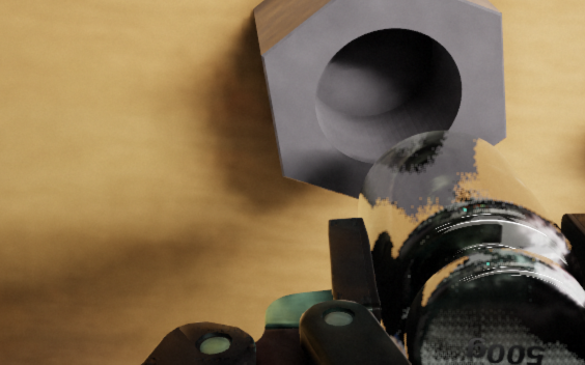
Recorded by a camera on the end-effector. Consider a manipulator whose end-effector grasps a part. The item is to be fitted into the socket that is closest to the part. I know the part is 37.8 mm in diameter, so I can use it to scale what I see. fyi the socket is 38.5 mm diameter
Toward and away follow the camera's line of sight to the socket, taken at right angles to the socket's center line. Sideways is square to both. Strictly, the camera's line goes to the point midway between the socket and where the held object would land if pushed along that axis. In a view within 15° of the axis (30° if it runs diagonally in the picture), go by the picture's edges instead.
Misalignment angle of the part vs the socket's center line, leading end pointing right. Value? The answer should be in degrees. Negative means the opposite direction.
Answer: 1
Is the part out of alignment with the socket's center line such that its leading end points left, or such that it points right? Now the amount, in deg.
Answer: Right, 1 degree
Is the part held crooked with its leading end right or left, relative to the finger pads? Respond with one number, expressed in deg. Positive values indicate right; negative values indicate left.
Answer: 0
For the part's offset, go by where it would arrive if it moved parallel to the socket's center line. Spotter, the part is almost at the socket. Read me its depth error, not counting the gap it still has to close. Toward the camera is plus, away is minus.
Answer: -15 mm
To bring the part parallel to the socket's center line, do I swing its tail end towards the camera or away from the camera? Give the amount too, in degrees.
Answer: Away, 9 degrees
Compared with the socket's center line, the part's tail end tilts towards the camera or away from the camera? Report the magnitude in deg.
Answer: Towards, 9 degrees
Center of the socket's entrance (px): (388, 98)
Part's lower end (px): (438, 205)
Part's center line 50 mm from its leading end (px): (491, 319)
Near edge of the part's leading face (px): (404, 137)
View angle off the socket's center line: 27 degrees
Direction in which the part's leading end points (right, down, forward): [0.01, -0.29, 0.96]
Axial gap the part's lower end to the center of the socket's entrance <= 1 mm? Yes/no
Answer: No
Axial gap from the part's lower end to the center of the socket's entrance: 31 mm
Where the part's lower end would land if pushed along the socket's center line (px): (408, 144)
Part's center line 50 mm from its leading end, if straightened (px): (510, 352)
